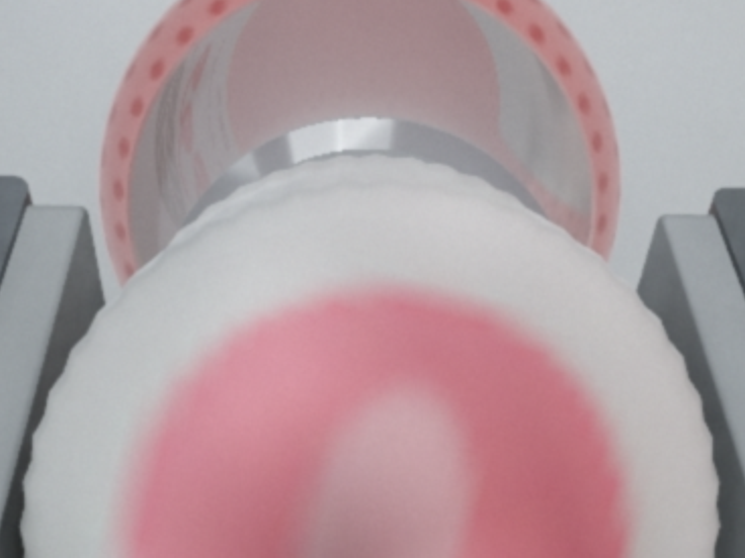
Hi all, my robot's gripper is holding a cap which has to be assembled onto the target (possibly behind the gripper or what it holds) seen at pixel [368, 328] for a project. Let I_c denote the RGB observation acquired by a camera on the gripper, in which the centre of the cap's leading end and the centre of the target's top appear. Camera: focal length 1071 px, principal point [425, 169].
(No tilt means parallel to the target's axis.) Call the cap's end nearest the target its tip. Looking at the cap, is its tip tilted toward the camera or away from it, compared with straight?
away
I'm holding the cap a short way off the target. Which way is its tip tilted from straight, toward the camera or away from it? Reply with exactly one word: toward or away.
away
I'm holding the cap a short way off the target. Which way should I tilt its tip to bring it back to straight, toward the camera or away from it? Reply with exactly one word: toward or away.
toward
